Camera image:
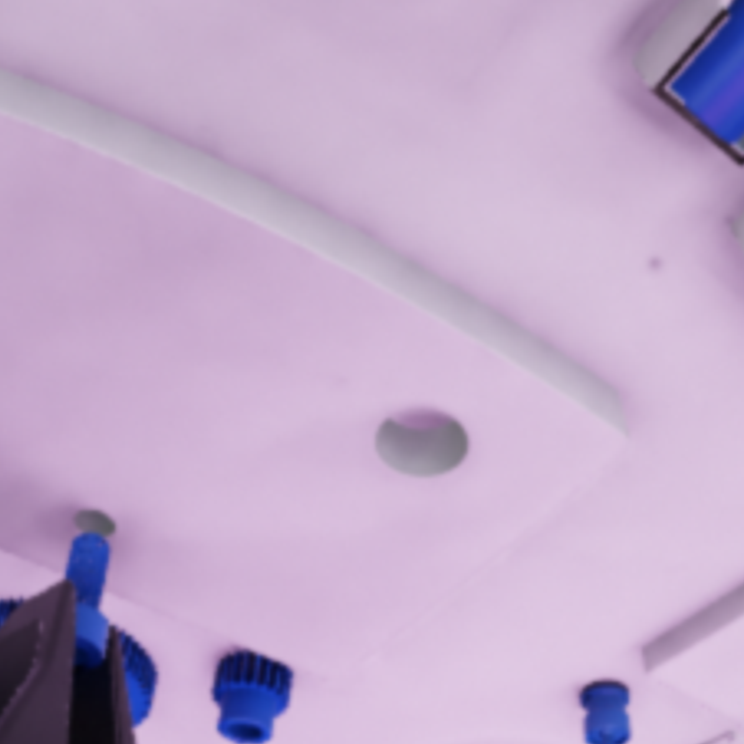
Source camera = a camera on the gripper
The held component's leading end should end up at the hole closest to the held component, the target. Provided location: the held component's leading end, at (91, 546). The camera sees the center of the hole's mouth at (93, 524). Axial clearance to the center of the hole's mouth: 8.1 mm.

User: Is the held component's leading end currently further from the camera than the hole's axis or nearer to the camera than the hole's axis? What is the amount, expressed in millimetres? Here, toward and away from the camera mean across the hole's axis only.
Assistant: 3.0 mm nearer

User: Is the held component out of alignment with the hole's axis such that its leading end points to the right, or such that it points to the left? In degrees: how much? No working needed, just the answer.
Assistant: 5° left

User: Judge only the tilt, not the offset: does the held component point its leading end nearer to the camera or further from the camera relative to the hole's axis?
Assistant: further

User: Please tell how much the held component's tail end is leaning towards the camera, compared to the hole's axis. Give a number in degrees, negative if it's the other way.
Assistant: 6

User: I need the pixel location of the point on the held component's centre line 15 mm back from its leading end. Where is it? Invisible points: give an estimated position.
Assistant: (80, 602)

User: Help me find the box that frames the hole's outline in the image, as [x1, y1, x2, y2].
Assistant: [73, 510, 114, 537]

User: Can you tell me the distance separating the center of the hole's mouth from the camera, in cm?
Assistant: 19.1 cm

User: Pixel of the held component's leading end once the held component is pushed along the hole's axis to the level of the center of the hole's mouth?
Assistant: (100, 517)

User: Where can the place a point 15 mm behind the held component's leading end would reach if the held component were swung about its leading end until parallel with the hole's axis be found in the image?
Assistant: (73, 604)
